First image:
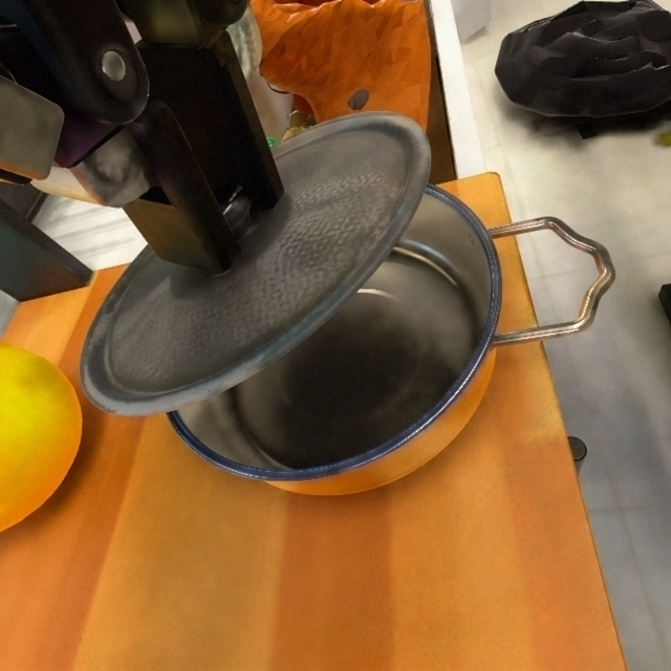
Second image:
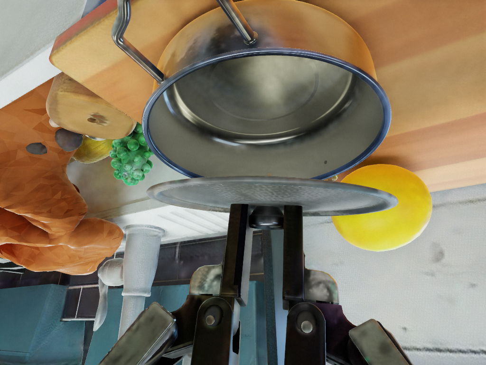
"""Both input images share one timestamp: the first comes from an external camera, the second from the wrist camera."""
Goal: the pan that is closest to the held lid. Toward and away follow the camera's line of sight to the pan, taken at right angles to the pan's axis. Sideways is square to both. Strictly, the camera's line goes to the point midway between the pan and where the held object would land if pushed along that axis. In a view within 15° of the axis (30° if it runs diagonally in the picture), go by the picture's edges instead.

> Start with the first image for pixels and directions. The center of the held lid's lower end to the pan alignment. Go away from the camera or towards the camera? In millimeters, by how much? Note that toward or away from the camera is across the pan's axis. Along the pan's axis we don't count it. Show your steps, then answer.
The first image: leading end at (243, 244), pan at (309, 296)
The second image: leading end at (268, 198), pan at (263, 144)
Let g be the gap along the axis, d the offset away from the first image's camera, and s the offset to the right in the first image
s ≈ -6.5 mm
In the first image it looks 20.0 mm out along the axis: 0.7 g + 0.71 d + 0.03 s = 20.0
In the second image it looks 1.1 mm across the axis (right is positive): -0.54 d - 0.84 s = 1.1
Solving: g = 20.7 mm, d = 8.1 mm
Answer: 8.1 mm towards

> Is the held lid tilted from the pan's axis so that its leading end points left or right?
right

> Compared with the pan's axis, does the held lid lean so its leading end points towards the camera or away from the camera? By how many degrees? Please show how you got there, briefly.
If it were straight, the held lid would be seen about 55° from end-on
It's seen about 68° from end-on
Its rear end leans 68 - 55 = 13° away from the camera, so its leading end points towards the camera
Answer: 13° towards

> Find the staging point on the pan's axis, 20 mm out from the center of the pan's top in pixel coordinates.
(277, 247)

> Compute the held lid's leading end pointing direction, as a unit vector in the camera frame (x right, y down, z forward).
[0.49, 0.61, 0.62]

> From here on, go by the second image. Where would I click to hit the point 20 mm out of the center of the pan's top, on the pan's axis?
(265, 188)

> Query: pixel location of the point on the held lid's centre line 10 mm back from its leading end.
(267, 222)

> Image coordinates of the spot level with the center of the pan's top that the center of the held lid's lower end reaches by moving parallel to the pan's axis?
(266, 156)

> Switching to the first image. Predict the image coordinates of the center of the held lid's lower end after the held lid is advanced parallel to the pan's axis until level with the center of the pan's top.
(279, 293)
